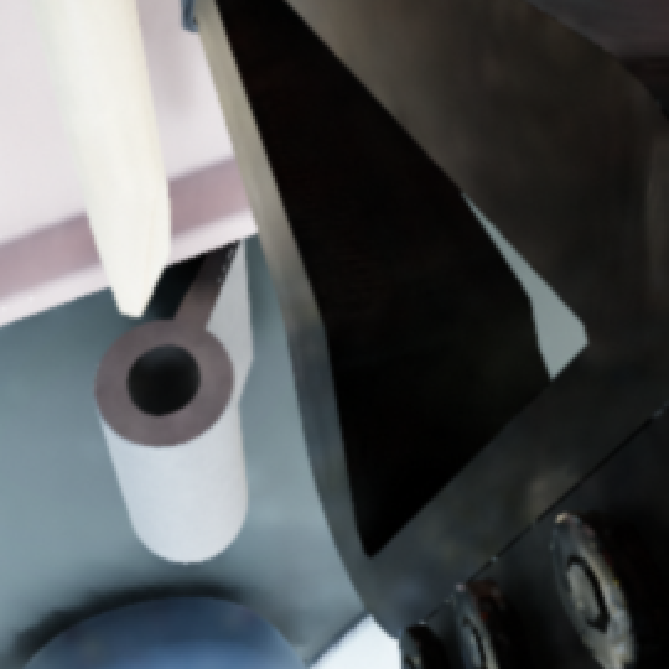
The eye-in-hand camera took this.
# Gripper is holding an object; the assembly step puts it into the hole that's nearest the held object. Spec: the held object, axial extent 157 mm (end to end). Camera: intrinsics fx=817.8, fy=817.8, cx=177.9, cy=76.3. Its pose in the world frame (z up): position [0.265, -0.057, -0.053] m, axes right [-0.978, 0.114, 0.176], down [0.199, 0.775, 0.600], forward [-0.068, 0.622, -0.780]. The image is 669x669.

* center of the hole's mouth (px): [163, 379]
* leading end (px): [146, 283]
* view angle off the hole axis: 32°
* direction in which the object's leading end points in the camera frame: [0.11, 0.77, 0.63]
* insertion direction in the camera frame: [0.10, 0.78, 0.62]
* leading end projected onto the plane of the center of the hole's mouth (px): [162, 365]

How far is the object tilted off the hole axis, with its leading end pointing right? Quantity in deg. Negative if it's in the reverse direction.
+1

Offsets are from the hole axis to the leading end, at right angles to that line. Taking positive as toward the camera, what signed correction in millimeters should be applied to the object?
+2.7 mm

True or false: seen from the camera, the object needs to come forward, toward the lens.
True

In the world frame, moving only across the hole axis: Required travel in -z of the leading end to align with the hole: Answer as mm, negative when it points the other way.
-2.7

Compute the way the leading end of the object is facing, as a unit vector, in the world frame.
[0.00, 1.00, -0.01]

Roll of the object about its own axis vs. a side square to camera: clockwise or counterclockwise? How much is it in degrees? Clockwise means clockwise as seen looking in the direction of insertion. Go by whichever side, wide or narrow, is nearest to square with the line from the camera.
clockwise, 33°

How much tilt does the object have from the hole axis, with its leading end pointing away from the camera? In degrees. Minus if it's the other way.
+1

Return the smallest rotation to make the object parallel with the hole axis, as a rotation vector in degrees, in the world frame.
[1, 0, -1]

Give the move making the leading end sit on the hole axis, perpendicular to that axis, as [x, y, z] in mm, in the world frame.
[0.2, 0.0, 2.7]
